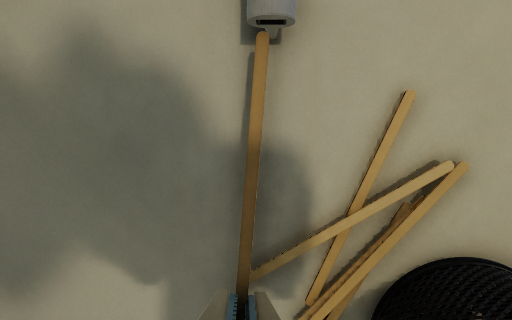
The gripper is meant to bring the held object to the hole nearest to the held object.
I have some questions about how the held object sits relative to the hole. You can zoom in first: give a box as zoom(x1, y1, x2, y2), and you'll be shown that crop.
zoom(210, 0, 340, 130)
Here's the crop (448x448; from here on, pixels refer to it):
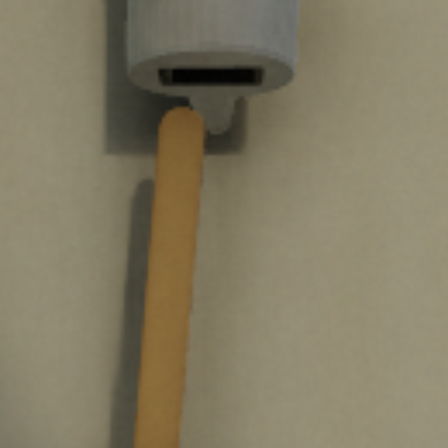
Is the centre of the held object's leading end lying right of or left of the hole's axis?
Left
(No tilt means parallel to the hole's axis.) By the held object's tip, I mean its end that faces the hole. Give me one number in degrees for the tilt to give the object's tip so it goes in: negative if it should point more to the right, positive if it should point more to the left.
+4°
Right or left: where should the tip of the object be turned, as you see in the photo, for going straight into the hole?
left
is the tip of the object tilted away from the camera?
yes
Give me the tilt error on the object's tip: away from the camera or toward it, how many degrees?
Away from the camera, 4°
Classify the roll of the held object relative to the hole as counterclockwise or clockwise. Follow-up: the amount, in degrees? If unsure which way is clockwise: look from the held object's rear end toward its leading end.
Unclear from this view: somewhere between 4° clockwise and 30° counterclockwise. I'd look again from closer, or from another side.
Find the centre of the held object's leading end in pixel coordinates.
(184, 108)
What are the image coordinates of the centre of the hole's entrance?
(211, 76)
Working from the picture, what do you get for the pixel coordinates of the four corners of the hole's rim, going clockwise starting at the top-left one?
(166, 69), (254, 68), (253, 83), (169, 83)
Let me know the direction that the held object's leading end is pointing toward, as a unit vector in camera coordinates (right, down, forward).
[0.08, -0.99, -0.09]
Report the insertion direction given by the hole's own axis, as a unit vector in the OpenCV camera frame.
[0.02, -0.99, -0.16]
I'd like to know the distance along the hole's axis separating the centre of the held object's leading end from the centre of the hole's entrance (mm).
3 mm
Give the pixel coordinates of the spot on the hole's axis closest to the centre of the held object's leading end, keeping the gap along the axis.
(210, 107)
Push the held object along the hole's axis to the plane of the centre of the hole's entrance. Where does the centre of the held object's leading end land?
(184, 77)
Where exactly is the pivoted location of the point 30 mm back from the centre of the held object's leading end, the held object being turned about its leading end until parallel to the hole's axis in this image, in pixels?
(178, 404)
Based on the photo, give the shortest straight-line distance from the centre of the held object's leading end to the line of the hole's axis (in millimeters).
3 mm
